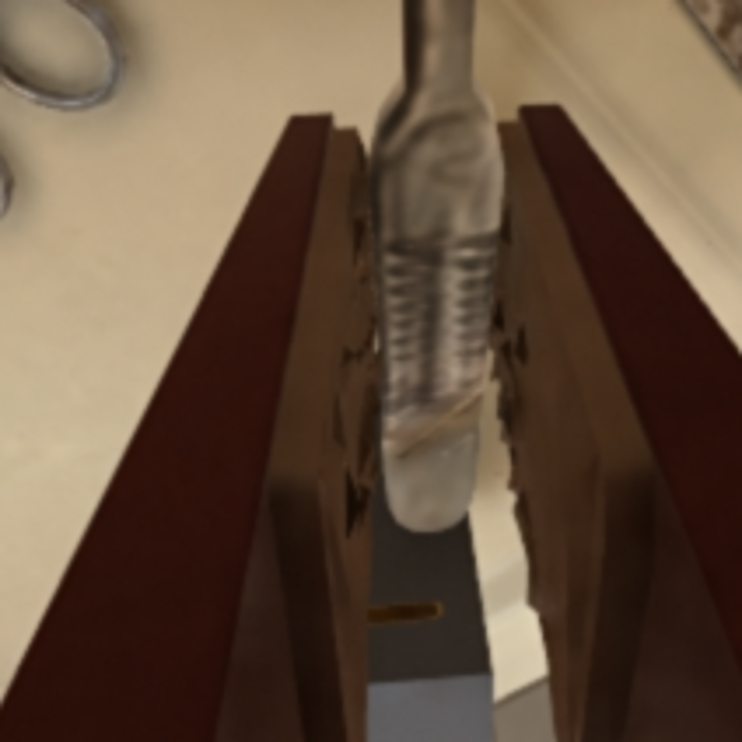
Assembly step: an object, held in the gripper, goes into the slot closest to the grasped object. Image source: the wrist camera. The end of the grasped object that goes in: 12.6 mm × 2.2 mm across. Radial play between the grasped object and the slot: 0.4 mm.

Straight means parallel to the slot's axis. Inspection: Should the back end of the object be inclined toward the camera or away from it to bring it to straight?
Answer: The back end should be inclined 23° away from the camera.

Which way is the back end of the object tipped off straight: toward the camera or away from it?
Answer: The back end is tipped toward the camera.

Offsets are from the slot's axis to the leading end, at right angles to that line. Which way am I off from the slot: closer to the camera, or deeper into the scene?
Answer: Deeper into the scene.

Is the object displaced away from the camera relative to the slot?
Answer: Yes

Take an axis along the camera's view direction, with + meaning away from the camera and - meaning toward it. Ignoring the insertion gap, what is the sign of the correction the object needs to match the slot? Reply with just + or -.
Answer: -

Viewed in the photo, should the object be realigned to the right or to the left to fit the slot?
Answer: Left

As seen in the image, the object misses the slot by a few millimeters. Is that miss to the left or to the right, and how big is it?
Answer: To the right, 6.0 mm

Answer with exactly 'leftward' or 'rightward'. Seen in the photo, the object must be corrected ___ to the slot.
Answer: leftward
